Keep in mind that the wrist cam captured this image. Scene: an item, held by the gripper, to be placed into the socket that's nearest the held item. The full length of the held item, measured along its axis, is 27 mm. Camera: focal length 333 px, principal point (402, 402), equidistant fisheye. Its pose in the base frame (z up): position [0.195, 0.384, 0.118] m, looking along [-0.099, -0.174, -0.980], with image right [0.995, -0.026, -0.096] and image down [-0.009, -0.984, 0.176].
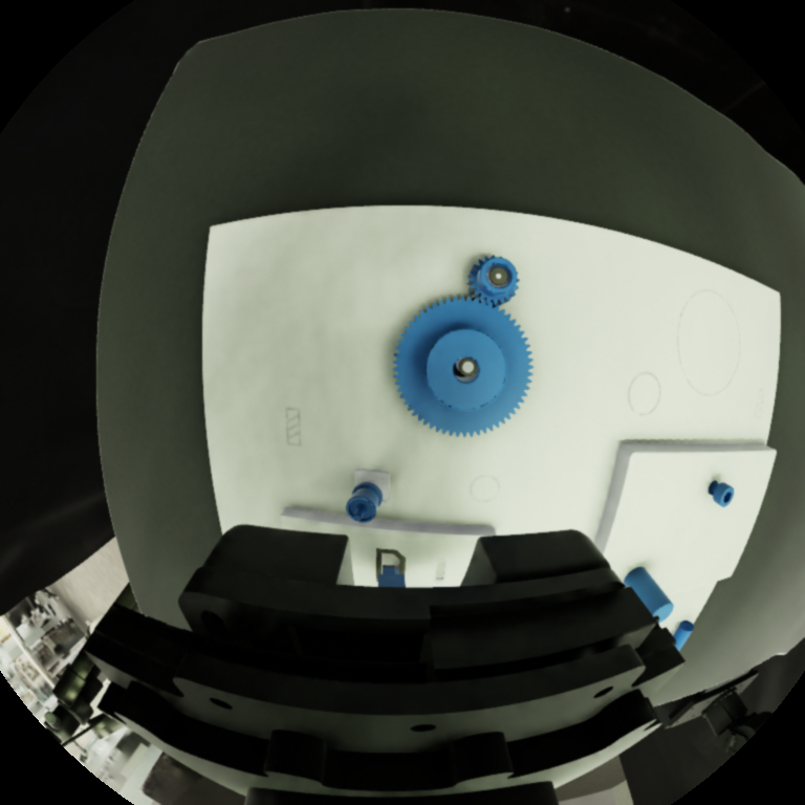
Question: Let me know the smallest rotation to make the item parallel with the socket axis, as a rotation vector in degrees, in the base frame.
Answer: [1, -8, 0]

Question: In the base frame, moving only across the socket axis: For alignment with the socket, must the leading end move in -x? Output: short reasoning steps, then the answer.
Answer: Move right ≈ -1.1 mm, along [0.98, -0.19, 0.00]
Move away from the camera ≈ 3.4 mm, along [-0.19, -0.98, 0.00]
x: -1.1 × 0.98 + 3.4 × -0.19 = -1.7 mm
Answer: Yes

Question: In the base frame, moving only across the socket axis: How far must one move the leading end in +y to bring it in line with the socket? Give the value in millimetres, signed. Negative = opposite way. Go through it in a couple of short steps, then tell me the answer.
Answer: Move right ≈ -1.1 mm, along [0.98, -0.19, 0.00]
Move away from the camera ≈ 3.4 mm, along [-0.19, -0.98, 0.00]
y: -1.1 × -0.19 + 3.4 × -0.98 = -3.1 mm
Answer: -3.1

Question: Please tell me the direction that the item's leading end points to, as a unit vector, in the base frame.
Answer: [-0.14, -0.02, -0.99]

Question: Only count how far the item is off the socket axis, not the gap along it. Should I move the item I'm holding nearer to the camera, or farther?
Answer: I should move it farther.

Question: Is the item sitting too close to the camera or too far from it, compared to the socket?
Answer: Too close

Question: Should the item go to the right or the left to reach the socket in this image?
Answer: The left

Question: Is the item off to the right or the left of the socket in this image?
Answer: The right

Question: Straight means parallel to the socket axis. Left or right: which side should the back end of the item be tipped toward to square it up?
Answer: Left

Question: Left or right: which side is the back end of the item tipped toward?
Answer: Right

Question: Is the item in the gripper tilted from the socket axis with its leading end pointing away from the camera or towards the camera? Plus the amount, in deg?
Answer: Away, 3°
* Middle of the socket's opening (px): (390, 567)
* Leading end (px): (390, 577)
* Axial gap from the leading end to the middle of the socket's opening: 13.0 mm
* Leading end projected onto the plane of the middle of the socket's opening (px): (393, 562)
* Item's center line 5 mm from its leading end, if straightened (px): (389, 584)
